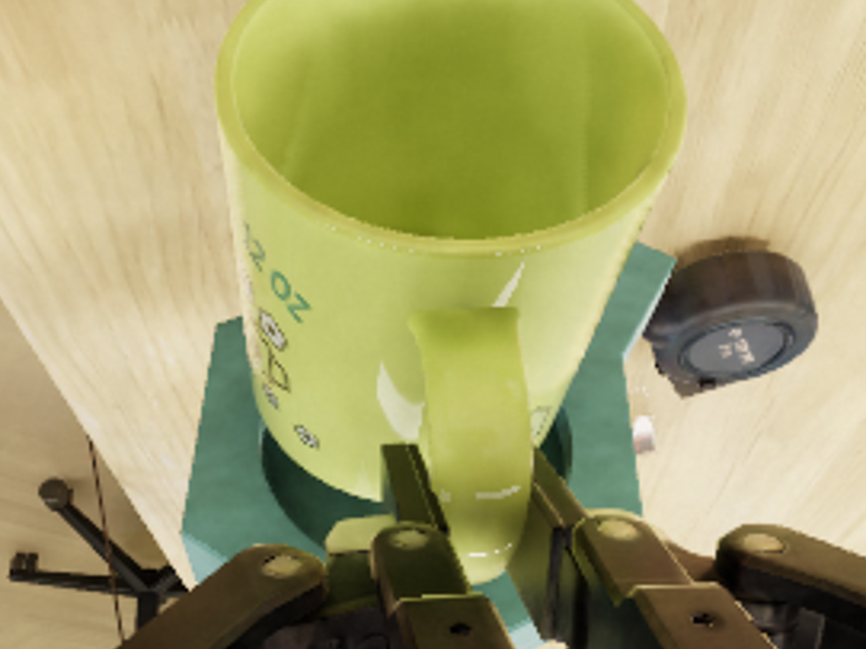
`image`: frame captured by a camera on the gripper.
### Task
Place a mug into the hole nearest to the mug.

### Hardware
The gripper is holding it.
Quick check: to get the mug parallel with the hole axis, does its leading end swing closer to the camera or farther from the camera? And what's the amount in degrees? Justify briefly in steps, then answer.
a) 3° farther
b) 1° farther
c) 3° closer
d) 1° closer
If it were straight, the mug would be seen about 37° from end-on
It's seen about 34° from end-on
Its tail end leans 37 - 34 = 3° closer to the camera, so its leading end points farther from the camera
=> c
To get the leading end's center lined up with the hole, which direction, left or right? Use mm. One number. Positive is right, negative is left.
+5.2
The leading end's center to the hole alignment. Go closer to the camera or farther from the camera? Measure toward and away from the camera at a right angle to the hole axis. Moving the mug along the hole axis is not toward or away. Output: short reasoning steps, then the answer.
Leading end at (404, 366), hole at (414, 433)
Gap along the axis ≈ 17.8 mm
Pushed straight in, it lands at (400, 403)
Its miss has a component of 27.7 px farther from the camera
Scale that way ≈ 2.9 px/mm
Offset = 27.7 / 2.9 = 9.6 mm
=> Closer
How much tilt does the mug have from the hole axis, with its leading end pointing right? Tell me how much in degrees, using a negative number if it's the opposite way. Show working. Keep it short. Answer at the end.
Leading end at (404, 366)
50 mm back along its center line: (423, 241)
If it were straight, that would be at (420, 235)
The difference has a component of 4.0 px right
At about 4.44 px/mm, that's 4.0 / 4.44 = 0.9 mm
Its tail end leans asin(0.9 / 50) = 1° that way, so its leading end points left
=> -1
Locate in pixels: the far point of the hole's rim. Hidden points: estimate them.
(430, 312)
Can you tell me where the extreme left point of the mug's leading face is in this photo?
(253, 345)
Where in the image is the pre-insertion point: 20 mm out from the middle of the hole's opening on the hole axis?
(420, 393)
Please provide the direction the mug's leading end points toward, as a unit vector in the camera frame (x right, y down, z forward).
[-0.01, 0.49, 0.87]
